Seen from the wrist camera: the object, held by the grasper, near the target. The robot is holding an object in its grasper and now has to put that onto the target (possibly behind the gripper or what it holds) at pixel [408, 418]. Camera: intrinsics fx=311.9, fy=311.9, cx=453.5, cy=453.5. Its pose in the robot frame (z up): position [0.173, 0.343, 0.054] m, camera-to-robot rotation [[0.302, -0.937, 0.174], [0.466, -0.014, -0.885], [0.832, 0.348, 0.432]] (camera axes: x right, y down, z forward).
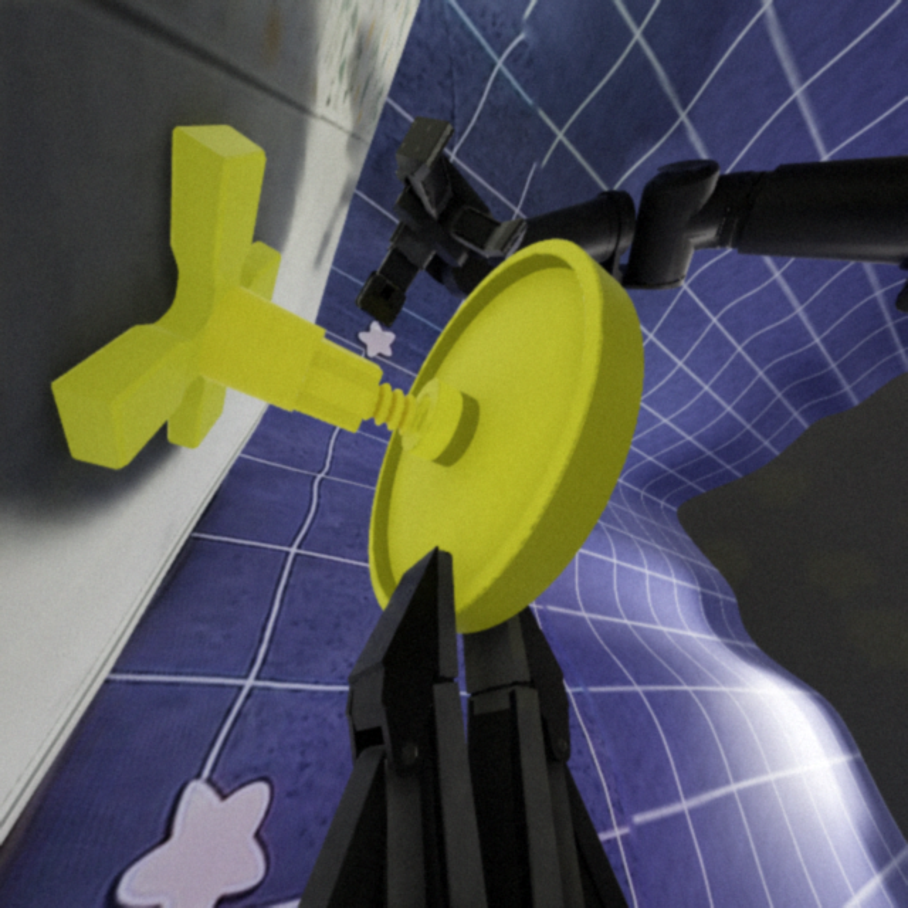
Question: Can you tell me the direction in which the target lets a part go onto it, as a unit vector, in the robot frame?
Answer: [0.00, 0.00, -1.00]
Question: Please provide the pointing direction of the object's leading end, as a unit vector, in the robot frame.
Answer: [-0.01, -0.01, -1.00]
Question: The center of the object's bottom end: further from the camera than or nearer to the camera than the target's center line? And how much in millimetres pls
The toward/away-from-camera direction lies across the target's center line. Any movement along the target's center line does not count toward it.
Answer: Hard to tell from this view: somewhere between 13.0 mm nearer and 1.0 mm nearer. A closer look or another angle would help.
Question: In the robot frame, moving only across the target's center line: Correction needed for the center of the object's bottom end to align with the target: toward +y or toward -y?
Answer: -y
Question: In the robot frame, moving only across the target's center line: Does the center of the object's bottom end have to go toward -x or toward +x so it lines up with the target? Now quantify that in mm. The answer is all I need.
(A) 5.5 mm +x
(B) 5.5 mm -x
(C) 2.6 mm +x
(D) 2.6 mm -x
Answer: D
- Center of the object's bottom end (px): (419, 414)
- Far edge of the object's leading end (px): (409, 410)
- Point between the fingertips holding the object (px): (456, 576)
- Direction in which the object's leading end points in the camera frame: [-0.84, -0.34, -0.42]
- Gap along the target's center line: 2.8 mm
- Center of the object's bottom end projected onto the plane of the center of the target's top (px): (414, 412)
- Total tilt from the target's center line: 0.9°
